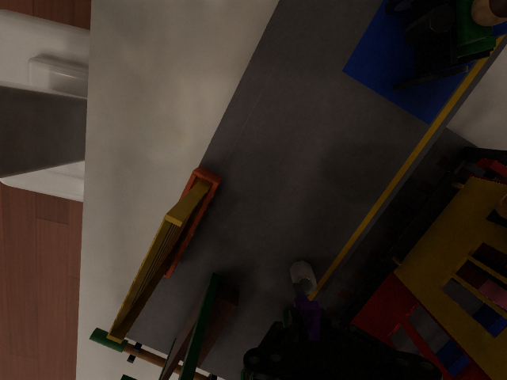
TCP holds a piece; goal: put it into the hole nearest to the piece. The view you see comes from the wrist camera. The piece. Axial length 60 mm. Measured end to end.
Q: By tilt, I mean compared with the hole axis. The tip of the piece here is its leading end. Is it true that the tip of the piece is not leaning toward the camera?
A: Yes
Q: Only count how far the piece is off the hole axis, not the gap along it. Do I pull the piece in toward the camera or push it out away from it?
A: Push it out away from the camera, 7.8 mm.
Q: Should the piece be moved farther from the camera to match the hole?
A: Yes
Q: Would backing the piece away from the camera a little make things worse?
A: No
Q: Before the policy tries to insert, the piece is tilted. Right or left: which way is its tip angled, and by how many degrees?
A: Left, 3 degrees
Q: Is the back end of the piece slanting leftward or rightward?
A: It slants rightward.
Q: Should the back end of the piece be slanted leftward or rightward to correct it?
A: It should be slanted leftward.
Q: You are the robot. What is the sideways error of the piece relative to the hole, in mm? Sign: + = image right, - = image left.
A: -8.3 mm
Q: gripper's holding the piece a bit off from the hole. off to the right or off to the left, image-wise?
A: to the left
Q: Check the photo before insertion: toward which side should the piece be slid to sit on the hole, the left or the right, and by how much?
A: The right, 8.3 mm
